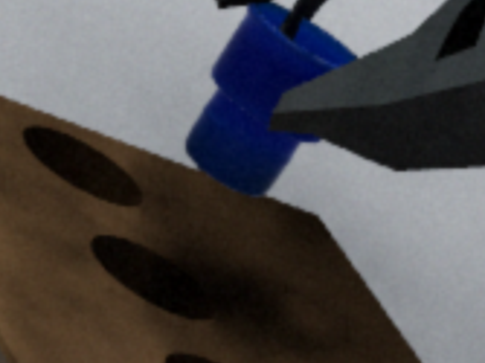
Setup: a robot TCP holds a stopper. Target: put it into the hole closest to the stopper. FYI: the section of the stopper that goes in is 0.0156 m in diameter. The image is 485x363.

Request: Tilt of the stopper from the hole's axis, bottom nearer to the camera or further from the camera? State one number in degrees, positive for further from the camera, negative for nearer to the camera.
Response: -3
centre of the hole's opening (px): (153, 277)
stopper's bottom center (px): (221, 173)
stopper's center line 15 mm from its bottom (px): (288, 69)
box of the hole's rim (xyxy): [90, 235, 215, 320]
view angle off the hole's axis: 71°
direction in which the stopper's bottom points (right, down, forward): [-0.52, 0.82, 0.23]
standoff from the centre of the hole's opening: 15.2 mm
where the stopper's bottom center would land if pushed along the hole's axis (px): (157, 277)
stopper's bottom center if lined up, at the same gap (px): (217, 173)
